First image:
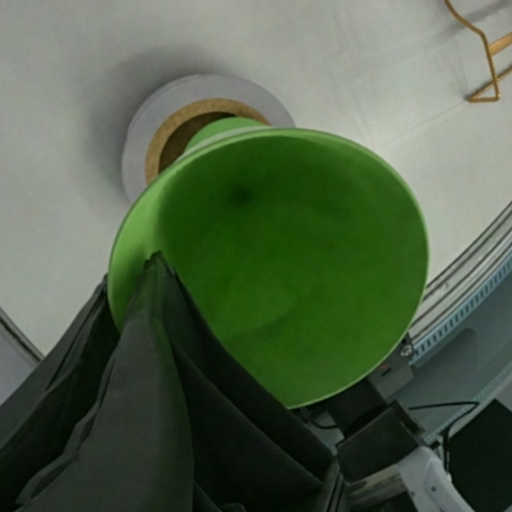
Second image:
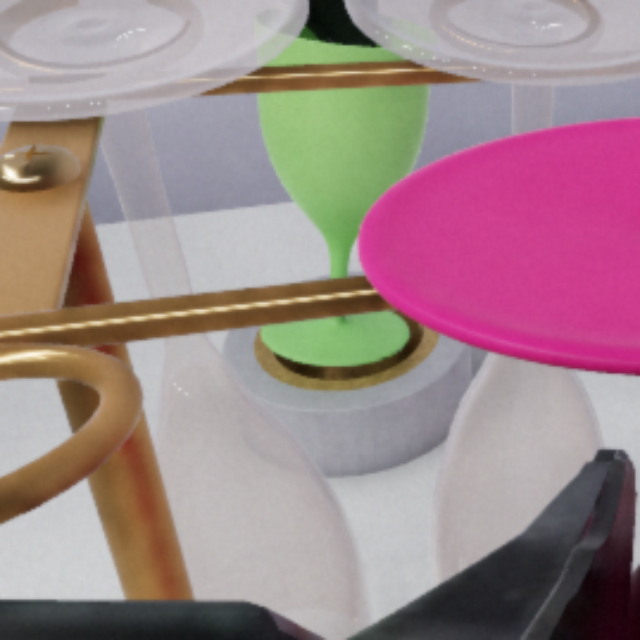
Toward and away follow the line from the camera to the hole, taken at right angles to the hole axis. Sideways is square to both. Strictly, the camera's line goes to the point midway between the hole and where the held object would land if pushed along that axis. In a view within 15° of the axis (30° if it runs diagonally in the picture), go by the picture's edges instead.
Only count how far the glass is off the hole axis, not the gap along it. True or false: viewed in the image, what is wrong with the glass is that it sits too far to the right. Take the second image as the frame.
False
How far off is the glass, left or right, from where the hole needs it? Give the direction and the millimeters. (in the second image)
6.2 mm left
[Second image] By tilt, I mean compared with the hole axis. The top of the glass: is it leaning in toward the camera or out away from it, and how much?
Out away from the camera, 8 degrees
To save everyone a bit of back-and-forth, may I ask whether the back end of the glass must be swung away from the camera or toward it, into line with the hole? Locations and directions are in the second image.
Toward
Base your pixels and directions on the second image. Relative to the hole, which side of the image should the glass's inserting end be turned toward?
Right
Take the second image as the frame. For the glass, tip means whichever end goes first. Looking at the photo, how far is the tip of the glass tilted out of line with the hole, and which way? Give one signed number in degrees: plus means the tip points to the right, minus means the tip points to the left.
-9°
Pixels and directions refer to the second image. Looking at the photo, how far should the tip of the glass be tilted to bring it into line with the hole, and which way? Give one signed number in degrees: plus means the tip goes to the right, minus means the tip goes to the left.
9°
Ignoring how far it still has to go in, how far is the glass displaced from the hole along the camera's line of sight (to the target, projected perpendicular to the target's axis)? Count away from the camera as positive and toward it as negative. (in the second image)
-9.9 mm
